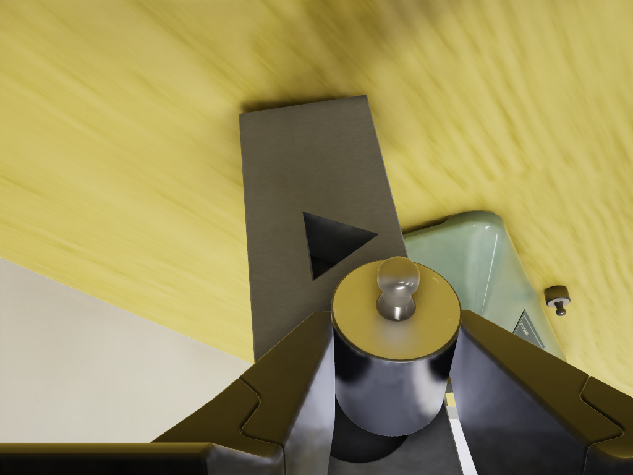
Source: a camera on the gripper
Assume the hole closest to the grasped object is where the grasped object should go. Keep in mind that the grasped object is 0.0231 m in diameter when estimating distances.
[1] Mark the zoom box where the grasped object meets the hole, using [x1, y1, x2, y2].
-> [170, 165, 480, 475]
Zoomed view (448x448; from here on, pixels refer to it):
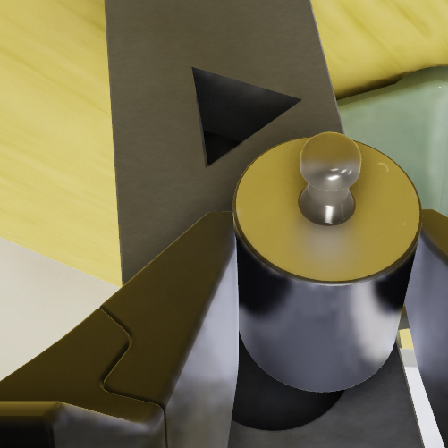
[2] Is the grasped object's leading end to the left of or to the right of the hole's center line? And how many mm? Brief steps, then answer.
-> Leading end at (316, 317), hole at (271, 341)
Gap along the axis ≈ 2.5 mm
Pushed straight in, it lands at (315, 322)
Its miss has a component of 44.3 px right
Scale that way ≈ 6.76 px/mm
Offset = 44.3 / 6.76 = 6.6 mm
Answer: right, 6.6 mm
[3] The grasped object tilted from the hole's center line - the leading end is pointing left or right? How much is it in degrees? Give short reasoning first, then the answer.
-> Leading end at (316, 317)
30 mm back along its center line: (328, 186)
If it were straight, that would be at (323, 233)
The difference has a component of 6.0 px right
At about 8.59 px/mm, that's 6.0 / 8.59 = 0.7 mm
Its tail end leans asin(0.7 / 30) = 1° that way, so its leading end points left
Answer: left, 1 degree
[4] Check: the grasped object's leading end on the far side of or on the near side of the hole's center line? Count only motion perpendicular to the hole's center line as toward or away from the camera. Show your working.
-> Leading end at (316, 317), hole at (271, 341)
Gap along the axis ≈ 2.5 mm
Pushed straight in, it lands at (315, 322)
Its miss has a component of 20.3 px to the far side
Scale that way ≈ 6.68 px/mm
Offset = 20.3 / 6.68 = 3.0 mm
Answer: far side
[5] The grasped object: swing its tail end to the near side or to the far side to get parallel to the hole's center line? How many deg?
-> near side, 12 degrees
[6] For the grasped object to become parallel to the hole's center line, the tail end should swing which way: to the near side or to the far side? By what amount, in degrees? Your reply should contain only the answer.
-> near side, 12 degrees
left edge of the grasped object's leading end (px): (237, 313)
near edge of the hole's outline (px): (269, 430)
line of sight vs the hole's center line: 16 degrees
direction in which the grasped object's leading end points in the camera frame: [0.04, 0.71, 0.70]
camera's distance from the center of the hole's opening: 12.2 cm
